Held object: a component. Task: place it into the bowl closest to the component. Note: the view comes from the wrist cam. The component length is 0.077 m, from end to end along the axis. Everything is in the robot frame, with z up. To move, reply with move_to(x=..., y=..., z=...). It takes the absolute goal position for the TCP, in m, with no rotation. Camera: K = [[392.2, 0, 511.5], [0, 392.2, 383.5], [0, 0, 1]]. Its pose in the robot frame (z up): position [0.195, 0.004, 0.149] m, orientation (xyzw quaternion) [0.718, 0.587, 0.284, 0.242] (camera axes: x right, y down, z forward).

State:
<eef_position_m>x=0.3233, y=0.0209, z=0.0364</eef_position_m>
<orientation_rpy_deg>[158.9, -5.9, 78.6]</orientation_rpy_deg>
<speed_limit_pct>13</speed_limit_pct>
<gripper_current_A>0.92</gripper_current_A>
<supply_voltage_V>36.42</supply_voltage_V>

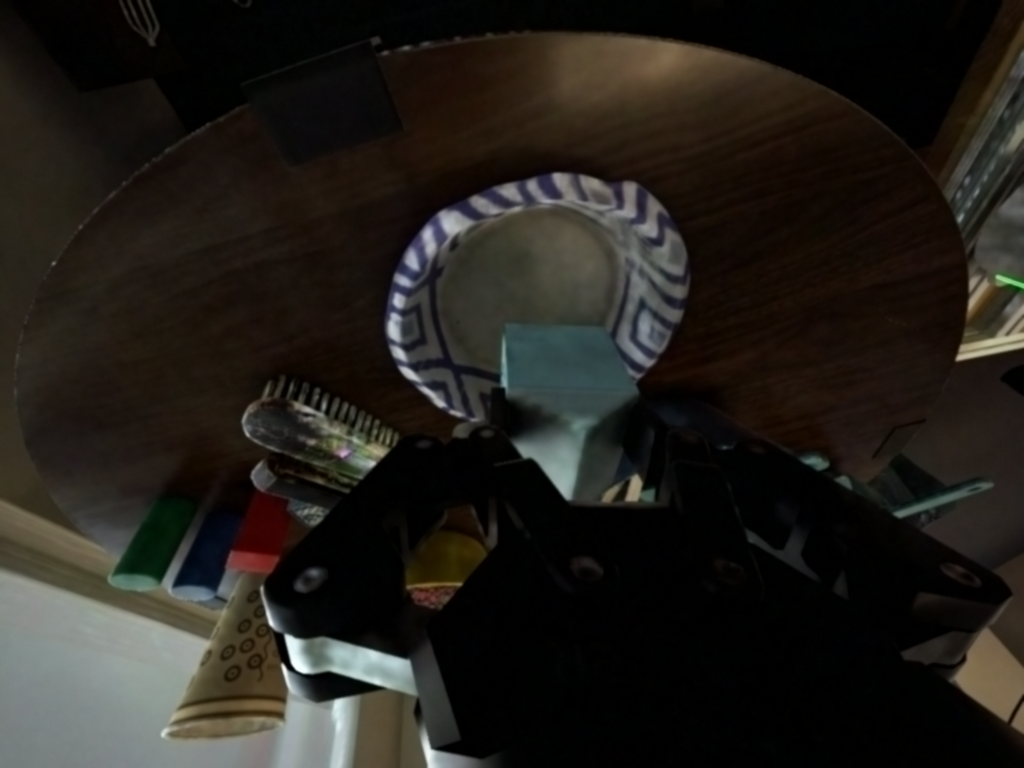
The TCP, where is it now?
x=0.3233, y=0.0209, z=0.0364
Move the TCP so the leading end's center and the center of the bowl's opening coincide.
move_to(x=0.3048, y=0.0198, z=0.0303)
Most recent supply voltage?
36.42 V
